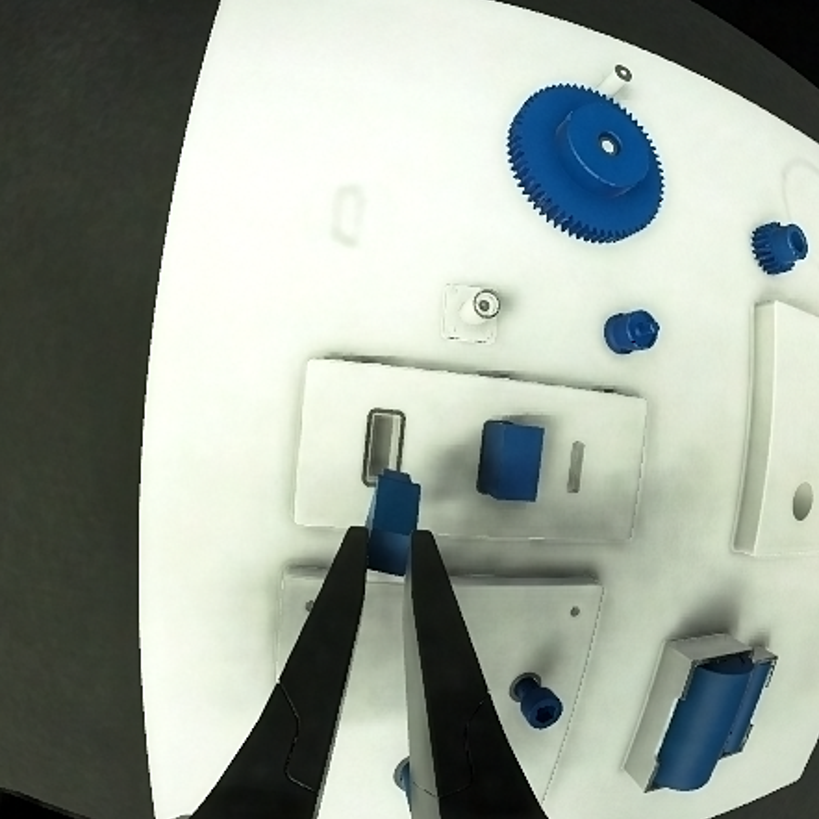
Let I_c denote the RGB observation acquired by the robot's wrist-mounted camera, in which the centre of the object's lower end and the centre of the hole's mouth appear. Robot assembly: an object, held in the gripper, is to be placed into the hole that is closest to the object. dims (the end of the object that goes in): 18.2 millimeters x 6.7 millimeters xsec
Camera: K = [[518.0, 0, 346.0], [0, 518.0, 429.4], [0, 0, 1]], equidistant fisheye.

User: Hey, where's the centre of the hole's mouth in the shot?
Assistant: [383, 448]
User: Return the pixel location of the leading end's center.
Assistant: [387, 504]
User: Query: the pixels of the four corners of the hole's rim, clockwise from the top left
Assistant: [374, 414], [399, 416], [393, 482], [367, 480]
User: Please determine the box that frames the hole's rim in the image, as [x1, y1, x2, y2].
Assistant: [367, 414, 399, 482]
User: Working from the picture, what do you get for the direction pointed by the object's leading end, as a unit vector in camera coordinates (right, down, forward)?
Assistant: [0.07, -0.25, 0.96]
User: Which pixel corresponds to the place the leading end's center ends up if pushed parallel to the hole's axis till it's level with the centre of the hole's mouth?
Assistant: [375, 488]
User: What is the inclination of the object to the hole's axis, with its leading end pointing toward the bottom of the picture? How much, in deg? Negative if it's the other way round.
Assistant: -12
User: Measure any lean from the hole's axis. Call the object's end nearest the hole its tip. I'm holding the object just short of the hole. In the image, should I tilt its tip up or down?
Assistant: Down
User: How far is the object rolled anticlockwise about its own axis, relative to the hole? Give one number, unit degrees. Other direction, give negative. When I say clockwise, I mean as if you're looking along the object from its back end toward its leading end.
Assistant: -8
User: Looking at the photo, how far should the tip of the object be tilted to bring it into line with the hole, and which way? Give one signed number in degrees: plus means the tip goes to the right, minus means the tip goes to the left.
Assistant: -7°
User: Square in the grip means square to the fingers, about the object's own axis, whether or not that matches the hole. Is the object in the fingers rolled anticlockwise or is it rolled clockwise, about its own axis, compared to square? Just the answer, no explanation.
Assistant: clockwise
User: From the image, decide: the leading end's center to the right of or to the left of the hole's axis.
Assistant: left
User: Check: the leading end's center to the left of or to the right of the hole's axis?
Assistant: left
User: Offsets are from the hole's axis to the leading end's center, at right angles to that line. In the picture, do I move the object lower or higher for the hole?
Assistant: Move it higher in the picture.
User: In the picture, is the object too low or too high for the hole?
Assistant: It's too low in the picture.
